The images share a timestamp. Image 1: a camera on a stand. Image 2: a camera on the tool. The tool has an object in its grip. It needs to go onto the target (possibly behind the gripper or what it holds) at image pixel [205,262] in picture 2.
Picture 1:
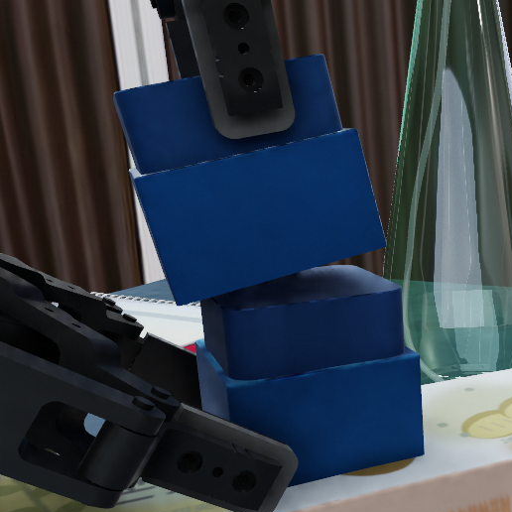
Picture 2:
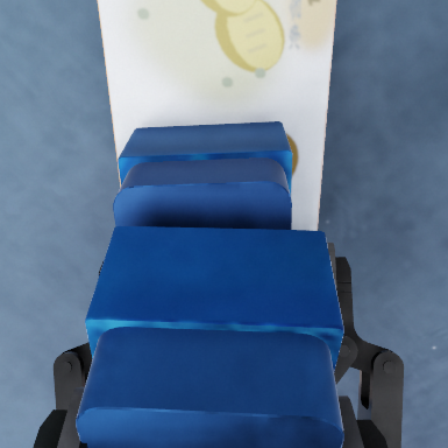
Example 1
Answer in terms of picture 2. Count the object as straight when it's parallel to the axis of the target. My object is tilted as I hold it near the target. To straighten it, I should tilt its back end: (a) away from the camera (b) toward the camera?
b

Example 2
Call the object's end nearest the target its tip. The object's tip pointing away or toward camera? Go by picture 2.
toward

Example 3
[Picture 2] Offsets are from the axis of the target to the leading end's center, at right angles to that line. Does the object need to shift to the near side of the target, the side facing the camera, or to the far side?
near

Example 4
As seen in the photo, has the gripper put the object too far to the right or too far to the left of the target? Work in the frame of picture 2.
It has put it too far to the right.

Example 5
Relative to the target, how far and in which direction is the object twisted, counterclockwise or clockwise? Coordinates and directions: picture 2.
It's twisted 3° clockwise.

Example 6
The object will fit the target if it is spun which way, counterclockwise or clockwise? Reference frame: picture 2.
counterclockwise
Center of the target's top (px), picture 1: [297, 284]
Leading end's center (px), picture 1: [269, 260]
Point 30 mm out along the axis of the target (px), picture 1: [290, 197]
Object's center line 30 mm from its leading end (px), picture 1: [242, 171]
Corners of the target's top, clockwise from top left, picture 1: [193, 279], [351, 263], [410, 288], [225, 312]
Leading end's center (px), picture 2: [217, 303]
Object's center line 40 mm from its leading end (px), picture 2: [212, 409]
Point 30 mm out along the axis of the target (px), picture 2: [200, 316]
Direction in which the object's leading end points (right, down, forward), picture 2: [0.06, -0.61, 0.79]
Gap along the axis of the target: 10 mm
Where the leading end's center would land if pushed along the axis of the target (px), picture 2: [218, 286]
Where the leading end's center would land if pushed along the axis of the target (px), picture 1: [272, 289]

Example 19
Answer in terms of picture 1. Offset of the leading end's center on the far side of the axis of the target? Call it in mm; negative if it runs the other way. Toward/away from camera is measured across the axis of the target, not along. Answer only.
-6

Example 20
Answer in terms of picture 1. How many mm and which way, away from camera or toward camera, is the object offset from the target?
6 mm toward the camera.
